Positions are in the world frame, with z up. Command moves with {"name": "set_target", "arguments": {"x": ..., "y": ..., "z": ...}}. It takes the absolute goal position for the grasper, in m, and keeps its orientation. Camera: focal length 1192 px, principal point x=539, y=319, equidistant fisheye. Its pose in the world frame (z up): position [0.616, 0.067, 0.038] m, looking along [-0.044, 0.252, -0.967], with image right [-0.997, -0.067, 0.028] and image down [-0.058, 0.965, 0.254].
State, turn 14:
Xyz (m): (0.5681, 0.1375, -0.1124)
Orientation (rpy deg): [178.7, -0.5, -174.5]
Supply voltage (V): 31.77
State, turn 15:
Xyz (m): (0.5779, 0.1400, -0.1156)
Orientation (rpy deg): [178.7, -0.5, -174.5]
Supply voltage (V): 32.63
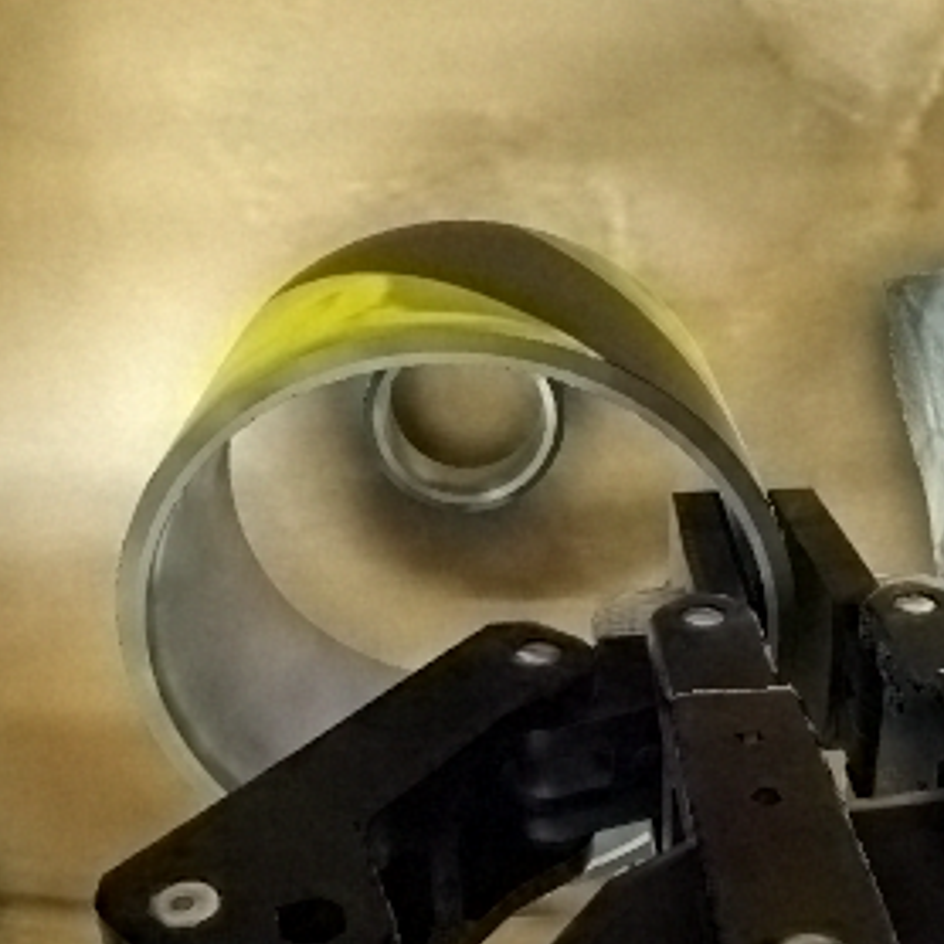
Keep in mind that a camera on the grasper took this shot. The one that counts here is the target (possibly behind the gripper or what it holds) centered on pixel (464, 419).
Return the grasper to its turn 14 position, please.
{"name": "set_target", "arguments": {"x": 0.5681, "y": 0.1375, "z": -0.1124}}

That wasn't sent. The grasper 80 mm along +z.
{"name": "set_target", "arguments": {"x": 0.5779, "y": 0.1400, "z": -0.0356}}
